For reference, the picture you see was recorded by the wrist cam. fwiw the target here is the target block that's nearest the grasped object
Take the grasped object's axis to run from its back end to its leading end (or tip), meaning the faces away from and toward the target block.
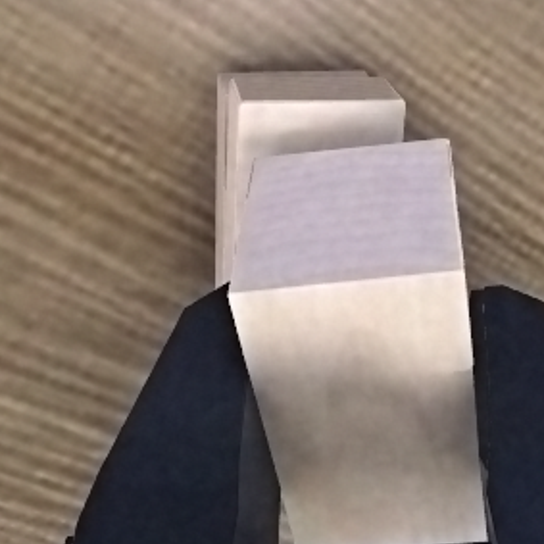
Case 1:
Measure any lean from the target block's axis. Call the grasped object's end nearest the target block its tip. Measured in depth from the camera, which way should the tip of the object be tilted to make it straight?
Away from the camera

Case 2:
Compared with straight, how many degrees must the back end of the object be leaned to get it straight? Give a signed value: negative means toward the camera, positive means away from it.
-9°

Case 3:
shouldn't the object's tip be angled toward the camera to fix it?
no

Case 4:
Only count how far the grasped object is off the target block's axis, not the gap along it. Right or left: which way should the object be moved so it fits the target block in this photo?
left

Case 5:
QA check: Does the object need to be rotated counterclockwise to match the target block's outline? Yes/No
No

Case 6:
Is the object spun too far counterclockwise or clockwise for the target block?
Counterclockwise

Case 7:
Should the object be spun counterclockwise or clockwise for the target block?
Clockwise

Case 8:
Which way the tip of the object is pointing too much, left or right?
It points too much to the right.

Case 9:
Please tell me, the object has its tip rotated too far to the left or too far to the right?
Too far to the right.

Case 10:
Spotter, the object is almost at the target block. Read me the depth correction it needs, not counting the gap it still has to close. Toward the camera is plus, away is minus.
+3.1 mm

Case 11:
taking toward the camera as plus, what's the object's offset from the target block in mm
-3.1 mm
